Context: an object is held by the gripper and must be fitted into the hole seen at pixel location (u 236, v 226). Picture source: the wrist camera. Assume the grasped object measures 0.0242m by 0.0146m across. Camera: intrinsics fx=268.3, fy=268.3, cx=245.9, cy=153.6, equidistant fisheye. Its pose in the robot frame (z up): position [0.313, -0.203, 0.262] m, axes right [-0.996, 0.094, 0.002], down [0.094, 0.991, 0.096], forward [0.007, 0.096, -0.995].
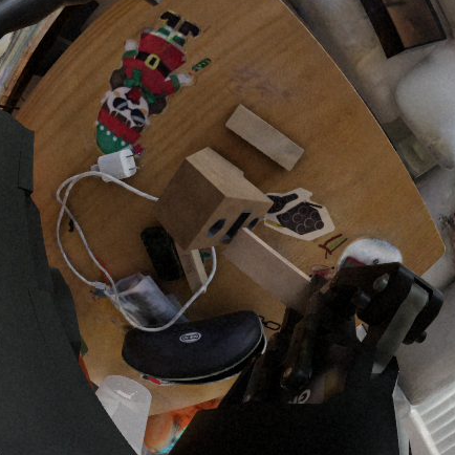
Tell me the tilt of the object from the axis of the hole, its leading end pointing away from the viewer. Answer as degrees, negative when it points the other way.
-7

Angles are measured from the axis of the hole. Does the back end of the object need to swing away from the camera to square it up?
No

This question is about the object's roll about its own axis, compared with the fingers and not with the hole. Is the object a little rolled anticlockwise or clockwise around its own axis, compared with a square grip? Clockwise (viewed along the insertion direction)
Clockwise

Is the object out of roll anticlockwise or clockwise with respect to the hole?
Clockwise

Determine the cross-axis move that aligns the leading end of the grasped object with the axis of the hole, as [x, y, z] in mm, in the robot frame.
[-5.7, -8.4, 2.2]

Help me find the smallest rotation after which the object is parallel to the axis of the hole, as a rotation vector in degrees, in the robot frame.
[5, 6, -1]

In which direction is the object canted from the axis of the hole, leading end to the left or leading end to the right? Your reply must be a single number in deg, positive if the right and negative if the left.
-3

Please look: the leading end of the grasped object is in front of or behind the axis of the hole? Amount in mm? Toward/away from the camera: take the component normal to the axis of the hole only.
Can't tell exactly from this view: somewhere between 4.0 mm behind and 15.0 mm behind. I'd look again from closer, or from another side.
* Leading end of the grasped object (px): (233, 240)
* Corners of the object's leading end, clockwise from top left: (241, 227), (246, 227), (226, 251), (220, 253)
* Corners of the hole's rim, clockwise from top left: (242, 212), (251, 212), (231, 238), (220, 240)
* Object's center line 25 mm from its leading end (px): (260, 262)
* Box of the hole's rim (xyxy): [220, 212, 251, 240]
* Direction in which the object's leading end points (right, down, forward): [-0.76, -0.56, 0.33]
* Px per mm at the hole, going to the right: 1.4
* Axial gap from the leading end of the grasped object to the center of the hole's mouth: 4.2 mm
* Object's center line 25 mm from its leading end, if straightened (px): (258, 263)
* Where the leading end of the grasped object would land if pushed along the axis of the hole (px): (230, 236)
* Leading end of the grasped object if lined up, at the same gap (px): (240, 230)
